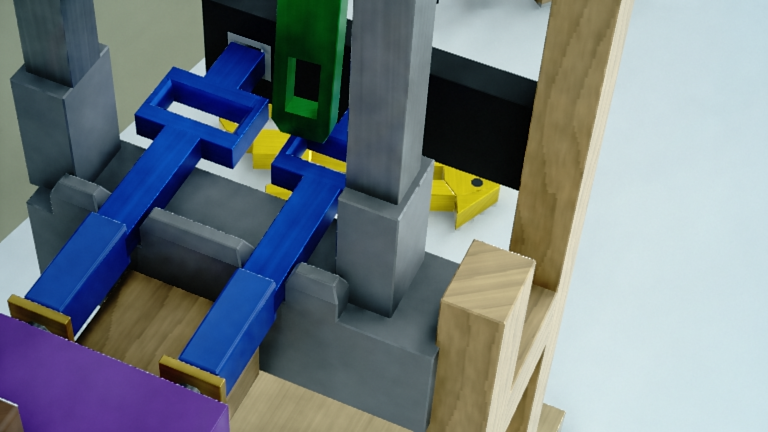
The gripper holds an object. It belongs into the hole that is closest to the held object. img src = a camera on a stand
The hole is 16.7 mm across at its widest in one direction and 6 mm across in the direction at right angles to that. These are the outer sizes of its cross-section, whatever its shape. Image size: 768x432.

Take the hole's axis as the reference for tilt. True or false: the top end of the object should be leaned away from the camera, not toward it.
False

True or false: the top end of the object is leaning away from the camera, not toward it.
True

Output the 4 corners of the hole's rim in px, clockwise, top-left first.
(305, 129), (388, 158), (373, 182), (290, 152)

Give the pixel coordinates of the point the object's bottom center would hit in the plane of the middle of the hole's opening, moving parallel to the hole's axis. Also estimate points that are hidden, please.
(302, 141)

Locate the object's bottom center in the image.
(303, 135)

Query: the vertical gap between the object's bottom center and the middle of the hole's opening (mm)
1.7

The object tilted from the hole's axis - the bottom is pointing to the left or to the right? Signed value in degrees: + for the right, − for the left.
-3

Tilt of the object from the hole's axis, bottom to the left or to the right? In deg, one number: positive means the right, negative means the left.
-3

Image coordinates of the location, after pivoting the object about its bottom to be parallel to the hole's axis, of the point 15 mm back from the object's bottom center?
(303, 79)

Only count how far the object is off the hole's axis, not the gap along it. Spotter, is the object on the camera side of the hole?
No

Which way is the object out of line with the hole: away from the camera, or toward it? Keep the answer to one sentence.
It is out of line away from the camera.

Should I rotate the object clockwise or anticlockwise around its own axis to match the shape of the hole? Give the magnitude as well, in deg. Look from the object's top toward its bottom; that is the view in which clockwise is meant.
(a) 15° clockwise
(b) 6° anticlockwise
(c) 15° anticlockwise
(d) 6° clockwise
d

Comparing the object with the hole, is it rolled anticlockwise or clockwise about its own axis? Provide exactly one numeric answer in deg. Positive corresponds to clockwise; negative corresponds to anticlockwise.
-6

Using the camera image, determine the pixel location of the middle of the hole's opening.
(339, 155)

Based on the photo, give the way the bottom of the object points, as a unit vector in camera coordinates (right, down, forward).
[-0.09, 0.73, 0.68]

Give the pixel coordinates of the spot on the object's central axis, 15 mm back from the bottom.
(307, 74)
